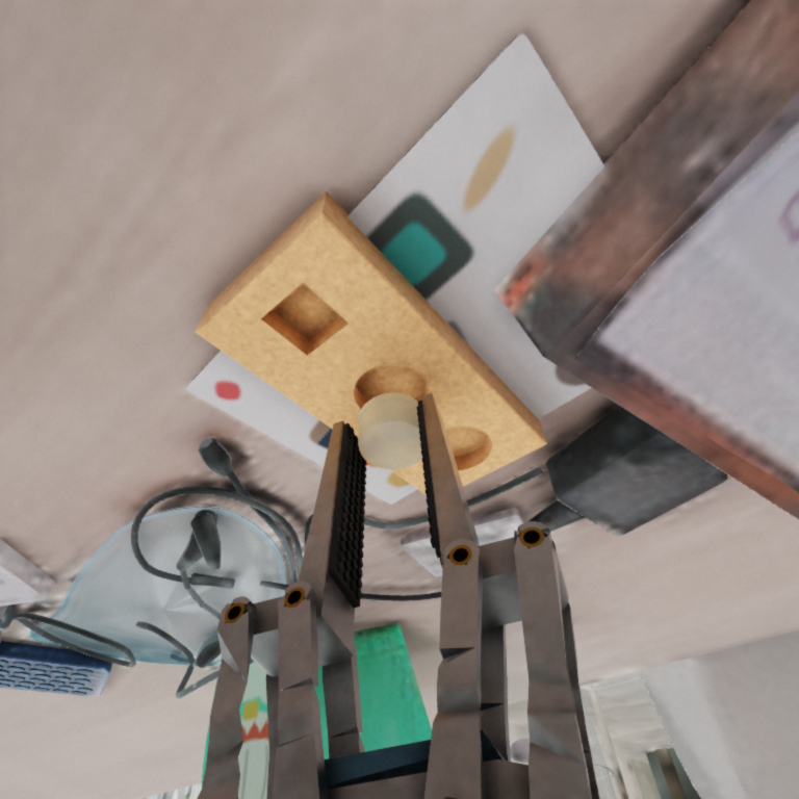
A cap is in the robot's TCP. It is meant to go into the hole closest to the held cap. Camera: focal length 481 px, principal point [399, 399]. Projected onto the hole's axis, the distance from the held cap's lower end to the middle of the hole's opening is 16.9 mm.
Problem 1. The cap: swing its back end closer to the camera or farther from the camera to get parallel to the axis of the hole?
farther

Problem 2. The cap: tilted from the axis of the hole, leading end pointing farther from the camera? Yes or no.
yes

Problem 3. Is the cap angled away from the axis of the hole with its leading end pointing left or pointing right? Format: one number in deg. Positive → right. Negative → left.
-1
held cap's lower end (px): [392, 420]
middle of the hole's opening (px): [391, 393]
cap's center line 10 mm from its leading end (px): [393, 435]
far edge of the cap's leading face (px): [393, 445]
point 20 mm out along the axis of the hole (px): [393, 425]
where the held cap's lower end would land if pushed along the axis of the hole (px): [391, 393]
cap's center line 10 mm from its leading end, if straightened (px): [392, 437]
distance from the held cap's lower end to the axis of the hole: 0 mm
